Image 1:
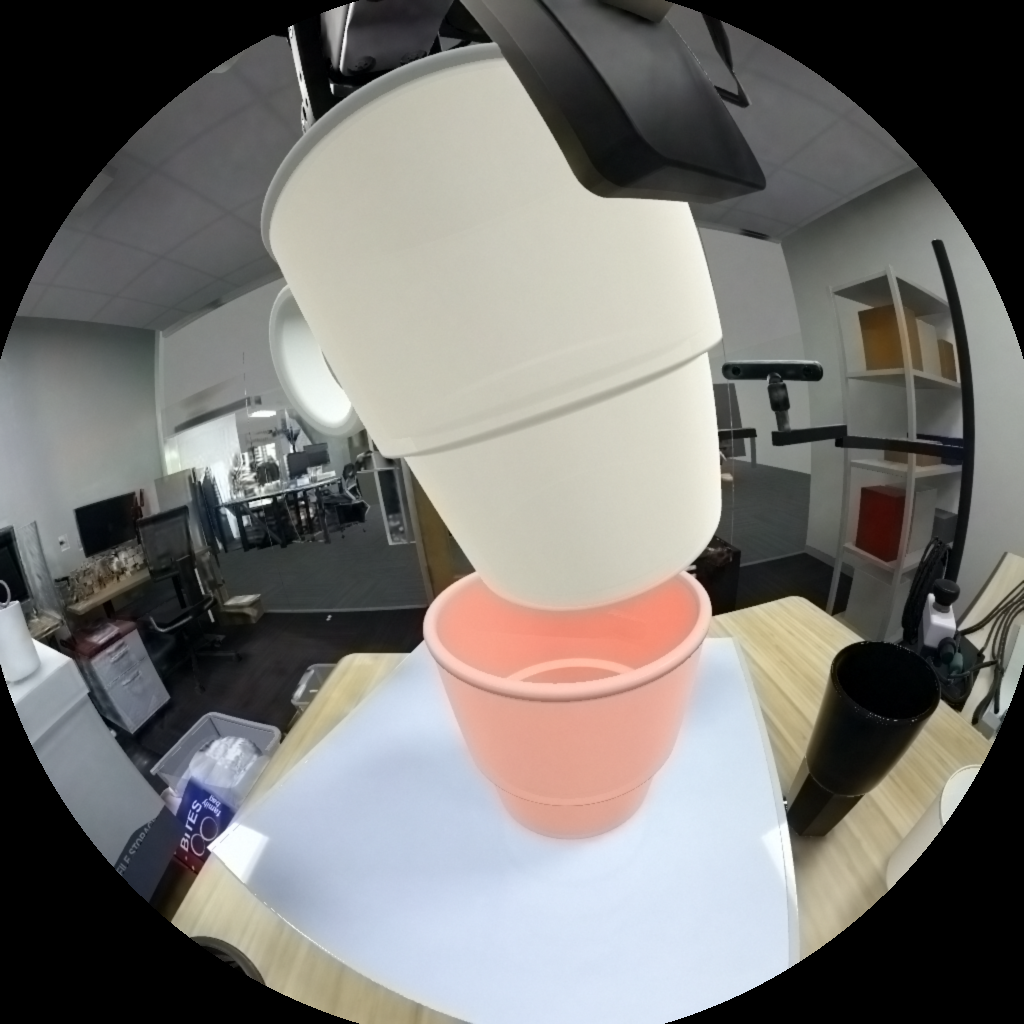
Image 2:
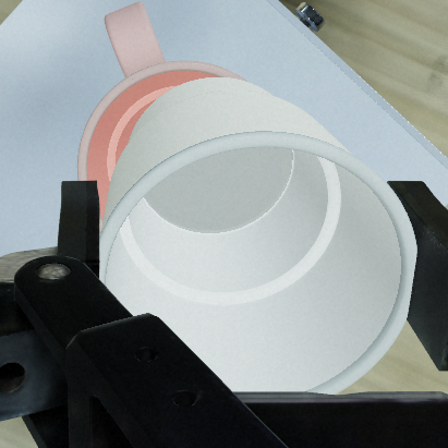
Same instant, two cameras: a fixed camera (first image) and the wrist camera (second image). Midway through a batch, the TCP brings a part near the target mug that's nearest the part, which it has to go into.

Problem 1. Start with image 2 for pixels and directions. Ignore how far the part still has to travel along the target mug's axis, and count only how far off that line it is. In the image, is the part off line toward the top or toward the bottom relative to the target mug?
Toward the top
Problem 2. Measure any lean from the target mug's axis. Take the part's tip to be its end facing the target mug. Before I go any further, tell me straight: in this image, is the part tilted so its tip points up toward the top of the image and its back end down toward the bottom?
Yes
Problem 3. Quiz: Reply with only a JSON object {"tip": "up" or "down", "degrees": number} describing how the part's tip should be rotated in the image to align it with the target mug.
{"tip": "down", "degrees": 19.3}
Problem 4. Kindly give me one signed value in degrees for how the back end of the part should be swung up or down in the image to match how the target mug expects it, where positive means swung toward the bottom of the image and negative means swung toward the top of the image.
-19.3°
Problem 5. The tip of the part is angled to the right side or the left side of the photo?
It is angled to the left side.
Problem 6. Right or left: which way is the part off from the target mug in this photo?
It's off to the right.
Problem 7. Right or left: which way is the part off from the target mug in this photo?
It's off to the right.
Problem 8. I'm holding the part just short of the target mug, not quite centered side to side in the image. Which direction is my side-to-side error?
Rightward.
